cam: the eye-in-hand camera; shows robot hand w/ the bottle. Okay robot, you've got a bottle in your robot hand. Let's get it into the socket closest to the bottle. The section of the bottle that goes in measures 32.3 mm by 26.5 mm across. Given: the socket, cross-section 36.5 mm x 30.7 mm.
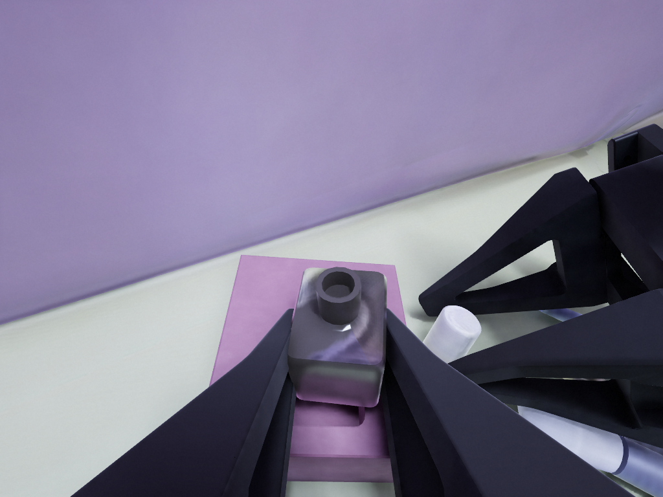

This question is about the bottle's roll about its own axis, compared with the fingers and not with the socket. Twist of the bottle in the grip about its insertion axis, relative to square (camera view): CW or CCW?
CW
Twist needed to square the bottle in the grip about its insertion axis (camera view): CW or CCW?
CCW
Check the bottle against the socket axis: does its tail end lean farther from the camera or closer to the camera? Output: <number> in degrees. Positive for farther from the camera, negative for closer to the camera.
-4
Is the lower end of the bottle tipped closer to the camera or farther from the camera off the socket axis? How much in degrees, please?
4 deg farther
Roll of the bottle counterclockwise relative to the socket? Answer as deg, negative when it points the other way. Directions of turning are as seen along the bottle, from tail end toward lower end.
-7
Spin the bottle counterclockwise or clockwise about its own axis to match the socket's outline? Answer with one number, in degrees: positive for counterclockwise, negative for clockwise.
7
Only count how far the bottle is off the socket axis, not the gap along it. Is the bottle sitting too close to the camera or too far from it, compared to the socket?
Too far
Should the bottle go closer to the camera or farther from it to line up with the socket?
Closer
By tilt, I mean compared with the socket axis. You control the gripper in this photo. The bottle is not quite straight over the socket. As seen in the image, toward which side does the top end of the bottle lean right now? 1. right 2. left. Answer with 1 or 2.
2
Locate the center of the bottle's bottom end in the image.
(341, 357)
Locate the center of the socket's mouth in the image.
(317, 369)
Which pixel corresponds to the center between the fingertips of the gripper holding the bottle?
(338, 322)
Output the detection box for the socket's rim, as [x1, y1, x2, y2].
[264, 321, 366, 427]
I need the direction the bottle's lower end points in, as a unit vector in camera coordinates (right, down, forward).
[0.00, 0.68, 0.73]
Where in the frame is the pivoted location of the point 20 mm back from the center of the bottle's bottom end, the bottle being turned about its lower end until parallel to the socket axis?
(349, 324)
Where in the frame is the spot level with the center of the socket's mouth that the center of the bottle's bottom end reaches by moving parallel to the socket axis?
(339, 362)
